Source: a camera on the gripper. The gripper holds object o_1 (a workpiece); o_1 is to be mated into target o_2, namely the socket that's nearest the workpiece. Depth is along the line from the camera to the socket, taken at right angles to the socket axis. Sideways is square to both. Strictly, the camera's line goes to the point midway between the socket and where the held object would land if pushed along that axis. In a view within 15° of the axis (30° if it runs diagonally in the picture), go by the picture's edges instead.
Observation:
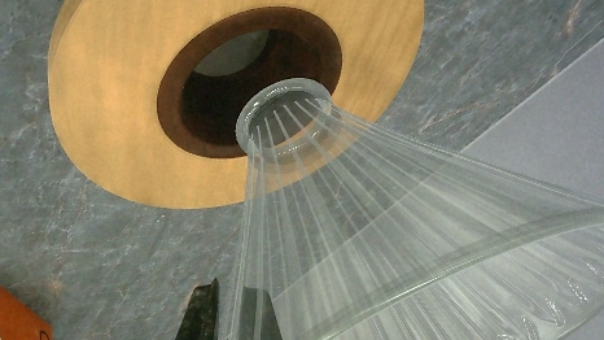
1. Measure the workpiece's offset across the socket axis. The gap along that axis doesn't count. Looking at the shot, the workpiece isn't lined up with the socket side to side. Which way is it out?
Right
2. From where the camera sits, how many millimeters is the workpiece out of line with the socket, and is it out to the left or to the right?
4.4 mm, to the right
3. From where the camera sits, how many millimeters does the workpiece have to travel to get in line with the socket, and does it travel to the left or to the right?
4.4 mm, to the left
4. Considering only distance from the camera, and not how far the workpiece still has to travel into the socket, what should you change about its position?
Move it closer to the camera
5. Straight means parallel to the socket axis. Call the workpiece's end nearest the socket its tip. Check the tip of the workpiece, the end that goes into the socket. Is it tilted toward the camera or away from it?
Away from it
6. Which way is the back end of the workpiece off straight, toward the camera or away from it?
Toward the camera, by 3.4°.
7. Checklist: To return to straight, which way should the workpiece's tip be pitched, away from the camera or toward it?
The tip should be pitched 3.4° toward the camera.
